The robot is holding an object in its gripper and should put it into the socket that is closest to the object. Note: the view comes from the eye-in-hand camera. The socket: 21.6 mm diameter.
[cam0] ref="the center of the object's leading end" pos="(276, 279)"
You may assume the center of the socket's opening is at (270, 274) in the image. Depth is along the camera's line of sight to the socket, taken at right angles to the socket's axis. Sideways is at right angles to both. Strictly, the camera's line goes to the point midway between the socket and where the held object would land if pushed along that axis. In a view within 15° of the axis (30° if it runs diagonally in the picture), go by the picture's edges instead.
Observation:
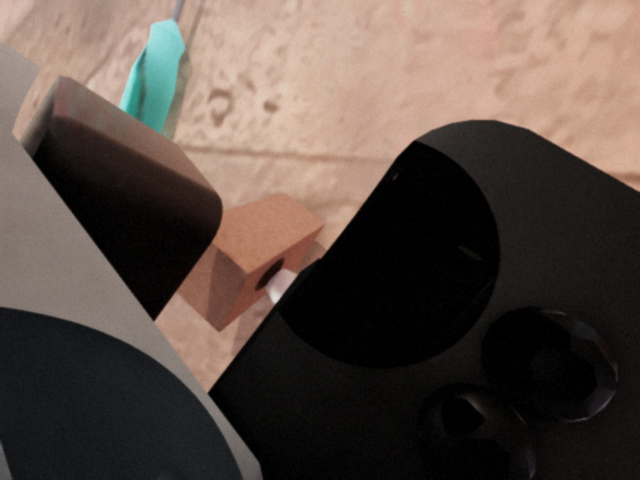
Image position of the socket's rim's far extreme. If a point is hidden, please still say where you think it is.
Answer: (273, 277)
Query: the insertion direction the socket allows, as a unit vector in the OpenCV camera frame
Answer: [-0.78, -0.61, 0.15]
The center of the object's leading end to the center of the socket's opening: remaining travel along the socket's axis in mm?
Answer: 4.0 mm
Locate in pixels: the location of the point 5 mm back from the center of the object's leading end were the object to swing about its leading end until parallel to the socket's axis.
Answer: (283, 286)
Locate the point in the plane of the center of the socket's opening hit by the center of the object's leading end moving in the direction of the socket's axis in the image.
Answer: (270, 274)
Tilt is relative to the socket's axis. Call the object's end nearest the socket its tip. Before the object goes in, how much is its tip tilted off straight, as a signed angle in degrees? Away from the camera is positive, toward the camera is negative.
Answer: +7°
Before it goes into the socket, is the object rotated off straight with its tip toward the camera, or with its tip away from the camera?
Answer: It's rotated with its tip away from the camera.
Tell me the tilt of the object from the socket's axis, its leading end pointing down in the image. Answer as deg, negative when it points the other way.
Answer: -2
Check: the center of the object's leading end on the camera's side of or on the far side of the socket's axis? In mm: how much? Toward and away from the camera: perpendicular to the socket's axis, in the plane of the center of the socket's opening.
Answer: Unclear from this view: somewhere between 6.0 mm to the camera's side and 4.0 mm to the far side. I'd look again from closer, or from another side.
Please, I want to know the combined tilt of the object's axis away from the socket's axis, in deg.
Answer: 7
